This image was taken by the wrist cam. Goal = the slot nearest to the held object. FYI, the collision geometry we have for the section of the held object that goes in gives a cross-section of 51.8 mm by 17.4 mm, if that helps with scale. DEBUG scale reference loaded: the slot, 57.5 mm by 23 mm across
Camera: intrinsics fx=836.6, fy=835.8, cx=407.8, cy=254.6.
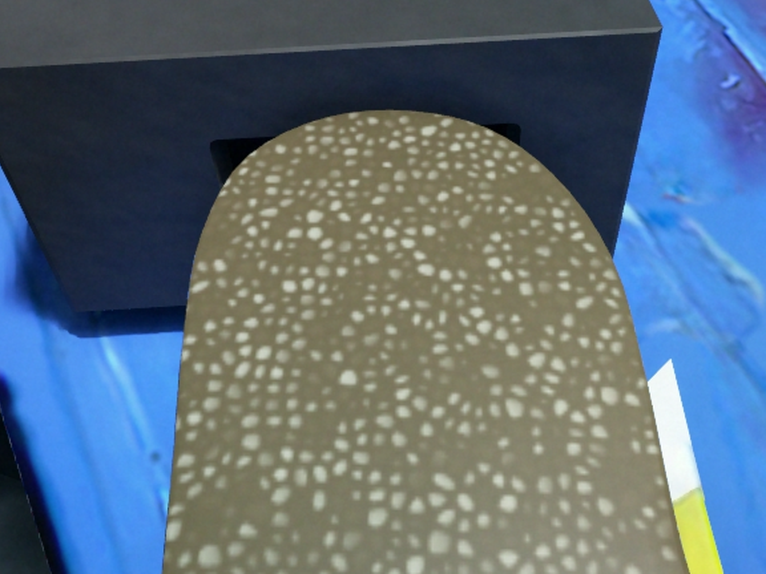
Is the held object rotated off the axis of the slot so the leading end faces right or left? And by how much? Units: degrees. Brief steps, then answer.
Leading end at (394, 142)
50 mm back along its center line: (385, 381)
If it were straight, that would be at (410, 361)
The difference has a component of 26.1 px left
At about 6.91 px/mm, that's 26.1 / 6.91 = 3.8 mm
Its back end leans asin(3.8 / 50) = 4° that way, so its leading end points right
Answer: 4° right
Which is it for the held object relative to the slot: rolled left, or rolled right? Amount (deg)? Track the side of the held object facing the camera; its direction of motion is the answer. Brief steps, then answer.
Across its leading end, its midline runs from (340, 141) to (449, 143)
Matched to the slot, that would run from (340, 142) to (449, 142)
So it's rolled about 1° right
Answer: 1° right
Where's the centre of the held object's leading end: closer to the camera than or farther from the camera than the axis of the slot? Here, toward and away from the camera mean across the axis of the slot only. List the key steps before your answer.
Leading end at (394, 142), slot at (369, 179)
Gap along the axis ≈ 1.1 mm
Pushed straight in, it lands at (394, 139)
Its miss has a component of 38.7 px closer to the camera
Scale that way ≈ 4.12 px/mm
Offset = 38.7 / 4.12 = 9.4 mm
Answer: Closer
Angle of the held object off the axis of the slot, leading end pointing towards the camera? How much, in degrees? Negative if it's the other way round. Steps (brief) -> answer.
If it were straight, the held object would be seen about 38° from end-on
It's seen about 44° from end-on
Its back end leans 44 - 38 = 6° farther from the camera, so its leading end points closer to the camera
Answer: 6
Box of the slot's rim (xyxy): [207, 122, 521, 230]
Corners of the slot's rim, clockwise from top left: (207, 140), (521, 122), (513, 213), (230, 230)
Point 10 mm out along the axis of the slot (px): (370, 214)
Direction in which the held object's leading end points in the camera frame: [0.02, -0.79, 0.62]
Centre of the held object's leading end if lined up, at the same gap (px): (369, 182)
